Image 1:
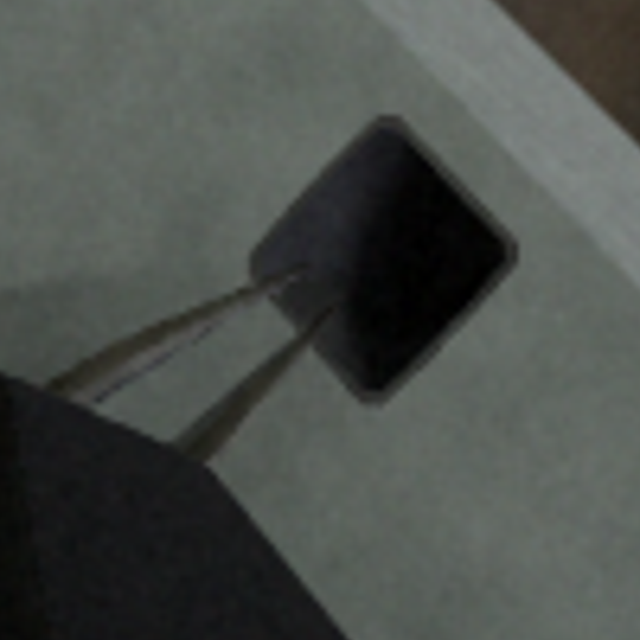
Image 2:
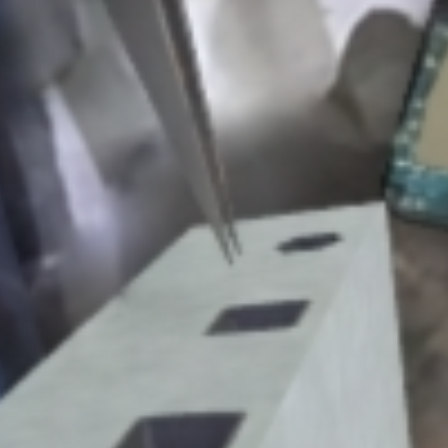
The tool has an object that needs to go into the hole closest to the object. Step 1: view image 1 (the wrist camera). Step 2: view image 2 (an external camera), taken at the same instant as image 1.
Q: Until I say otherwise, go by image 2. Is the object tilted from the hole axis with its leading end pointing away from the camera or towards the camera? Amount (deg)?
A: 14° away

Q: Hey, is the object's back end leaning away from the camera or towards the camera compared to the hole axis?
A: towards

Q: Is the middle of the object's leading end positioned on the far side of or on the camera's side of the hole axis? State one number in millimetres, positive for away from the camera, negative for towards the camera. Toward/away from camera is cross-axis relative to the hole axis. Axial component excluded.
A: -1.3

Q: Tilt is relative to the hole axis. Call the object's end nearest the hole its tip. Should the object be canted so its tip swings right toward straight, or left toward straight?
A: Left

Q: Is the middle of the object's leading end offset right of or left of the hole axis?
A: left

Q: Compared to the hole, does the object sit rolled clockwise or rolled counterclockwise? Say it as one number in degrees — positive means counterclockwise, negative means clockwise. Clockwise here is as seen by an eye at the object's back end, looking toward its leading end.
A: -12

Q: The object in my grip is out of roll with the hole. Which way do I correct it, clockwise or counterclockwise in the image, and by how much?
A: Counterclockwise, by 12°.

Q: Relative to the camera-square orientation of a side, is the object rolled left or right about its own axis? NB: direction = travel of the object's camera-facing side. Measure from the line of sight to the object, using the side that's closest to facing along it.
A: left
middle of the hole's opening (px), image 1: (380, 258)
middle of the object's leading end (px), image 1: (322, 285)
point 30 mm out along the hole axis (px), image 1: (172, 215)
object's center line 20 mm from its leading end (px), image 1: (226, 357)
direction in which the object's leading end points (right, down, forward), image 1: [0.20, -0.03, 0.98]
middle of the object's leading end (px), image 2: (235, 260)
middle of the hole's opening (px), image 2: (258, 316)
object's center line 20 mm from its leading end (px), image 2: (193, 138)
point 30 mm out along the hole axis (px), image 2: (226, 118)
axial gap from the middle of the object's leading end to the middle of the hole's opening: 9.8 mm
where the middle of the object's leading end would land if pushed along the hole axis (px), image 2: (245, 321)
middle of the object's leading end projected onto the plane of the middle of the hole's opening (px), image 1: (381, 295)

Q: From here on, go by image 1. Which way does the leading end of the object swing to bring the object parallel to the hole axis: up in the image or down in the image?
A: down

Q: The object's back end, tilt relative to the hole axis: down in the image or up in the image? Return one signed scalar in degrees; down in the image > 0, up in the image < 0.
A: 13

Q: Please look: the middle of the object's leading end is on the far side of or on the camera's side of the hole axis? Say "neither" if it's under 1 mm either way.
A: neither
